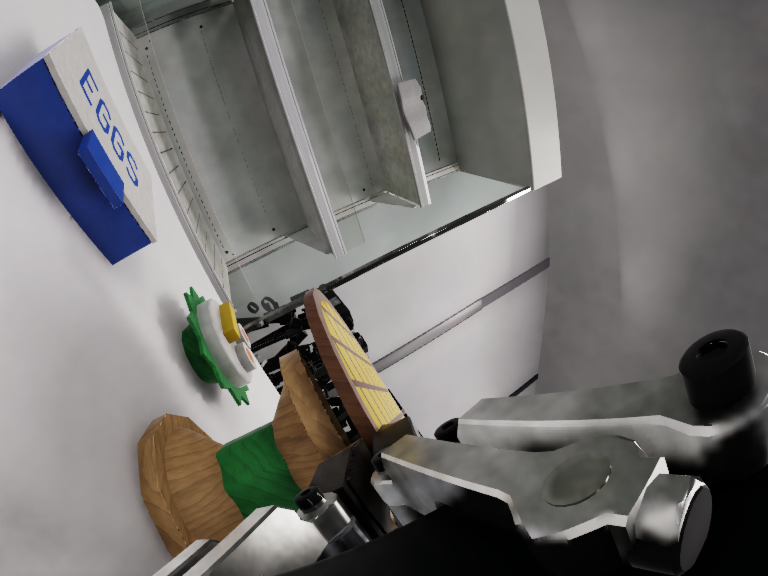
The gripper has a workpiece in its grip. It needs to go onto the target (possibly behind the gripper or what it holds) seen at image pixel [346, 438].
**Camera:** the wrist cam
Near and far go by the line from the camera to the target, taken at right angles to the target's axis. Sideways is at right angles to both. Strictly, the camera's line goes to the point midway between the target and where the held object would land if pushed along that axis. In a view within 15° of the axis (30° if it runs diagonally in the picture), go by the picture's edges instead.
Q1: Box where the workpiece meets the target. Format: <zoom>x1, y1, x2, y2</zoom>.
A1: <zoom>190, 186, 580, 576</zoom>
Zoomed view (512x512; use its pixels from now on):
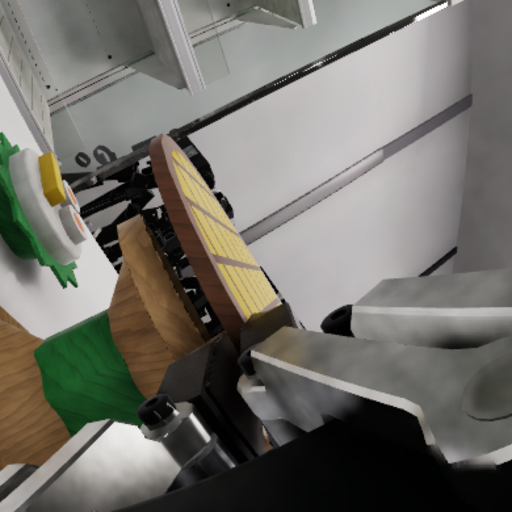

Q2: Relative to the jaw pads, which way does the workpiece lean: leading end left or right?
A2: Left

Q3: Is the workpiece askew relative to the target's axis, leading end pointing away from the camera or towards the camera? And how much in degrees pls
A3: 11° away

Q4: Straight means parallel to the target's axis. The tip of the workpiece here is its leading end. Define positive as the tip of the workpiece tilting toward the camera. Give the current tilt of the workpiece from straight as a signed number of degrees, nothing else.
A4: -11
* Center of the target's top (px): (205, 331)
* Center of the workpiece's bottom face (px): (259, 314)
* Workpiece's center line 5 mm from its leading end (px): (270, 307)
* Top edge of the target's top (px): (144, 219)
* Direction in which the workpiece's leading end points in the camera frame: [-0.86, 0.50, -0.07]
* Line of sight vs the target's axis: 88°
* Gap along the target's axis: 22.1 mm
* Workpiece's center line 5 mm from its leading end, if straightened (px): (270, 307)
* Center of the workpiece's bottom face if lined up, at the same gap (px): (256, 303)
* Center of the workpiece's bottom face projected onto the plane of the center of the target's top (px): (211, 340)
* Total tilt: 11°
